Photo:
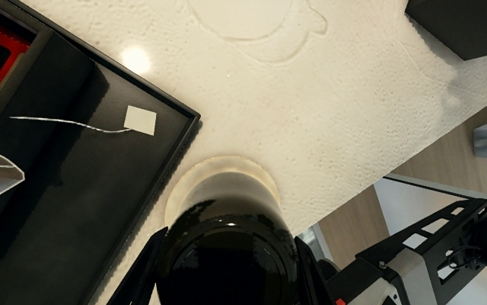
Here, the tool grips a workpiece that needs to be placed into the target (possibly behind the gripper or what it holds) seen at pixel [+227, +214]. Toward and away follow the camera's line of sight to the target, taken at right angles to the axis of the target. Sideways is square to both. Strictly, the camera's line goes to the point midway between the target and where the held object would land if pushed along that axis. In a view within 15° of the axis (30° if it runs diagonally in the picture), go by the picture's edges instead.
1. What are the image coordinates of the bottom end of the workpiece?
(230, 219)
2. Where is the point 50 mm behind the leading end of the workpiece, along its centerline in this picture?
(229, 245)
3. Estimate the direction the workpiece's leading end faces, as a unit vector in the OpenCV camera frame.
[-0.06, -0.03, 1.00]
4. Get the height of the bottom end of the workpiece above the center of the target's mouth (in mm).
14.3 mm
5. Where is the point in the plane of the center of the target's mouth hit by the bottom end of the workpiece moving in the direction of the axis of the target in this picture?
(226, 213)
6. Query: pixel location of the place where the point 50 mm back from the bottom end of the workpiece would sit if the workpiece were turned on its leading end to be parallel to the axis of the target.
(246, 250)
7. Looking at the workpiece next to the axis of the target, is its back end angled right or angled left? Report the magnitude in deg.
Left, 10°
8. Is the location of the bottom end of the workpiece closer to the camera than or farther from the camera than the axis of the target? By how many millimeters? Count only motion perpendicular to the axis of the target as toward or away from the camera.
Closer, 1.4 mm
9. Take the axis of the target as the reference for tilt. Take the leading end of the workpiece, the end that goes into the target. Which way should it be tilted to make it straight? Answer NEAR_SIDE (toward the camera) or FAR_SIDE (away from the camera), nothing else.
NEAR_SIDE
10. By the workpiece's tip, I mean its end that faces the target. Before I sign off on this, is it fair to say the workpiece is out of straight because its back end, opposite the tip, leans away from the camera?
No
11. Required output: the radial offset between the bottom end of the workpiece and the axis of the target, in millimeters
1.4 mm
